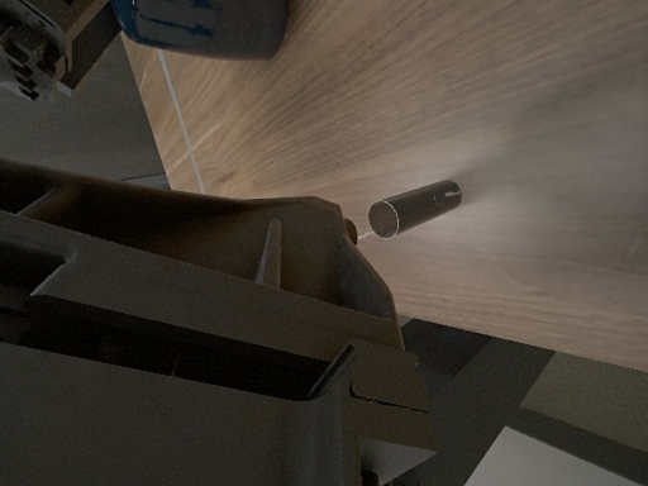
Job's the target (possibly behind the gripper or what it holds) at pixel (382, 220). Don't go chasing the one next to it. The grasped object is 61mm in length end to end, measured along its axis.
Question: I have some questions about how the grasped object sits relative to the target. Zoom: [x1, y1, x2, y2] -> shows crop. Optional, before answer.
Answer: [300, 140, 430, 270]
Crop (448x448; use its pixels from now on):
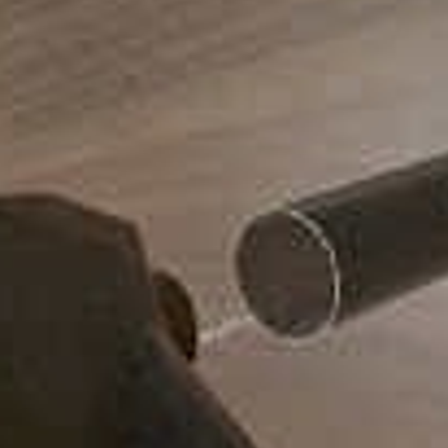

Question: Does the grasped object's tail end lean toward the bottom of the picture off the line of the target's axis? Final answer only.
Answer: no

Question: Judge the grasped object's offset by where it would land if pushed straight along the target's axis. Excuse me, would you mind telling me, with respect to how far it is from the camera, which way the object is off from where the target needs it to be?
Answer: Too near the camera

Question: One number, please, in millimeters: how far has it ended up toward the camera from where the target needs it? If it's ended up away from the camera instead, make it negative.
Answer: +1.6 mm
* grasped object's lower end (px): [156, 333]
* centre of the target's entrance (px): [283, 276]
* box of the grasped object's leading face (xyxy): [115, 268, 200, 399]
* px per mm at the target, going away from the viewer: 5.4
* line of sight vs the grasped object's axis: 49°
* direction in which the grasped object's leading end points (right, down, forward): [0.80, -0.05, 0.59]
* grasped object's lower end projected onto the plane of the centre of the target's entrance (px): [294, 280]
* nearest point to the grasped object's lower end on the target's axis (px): [145, 329]
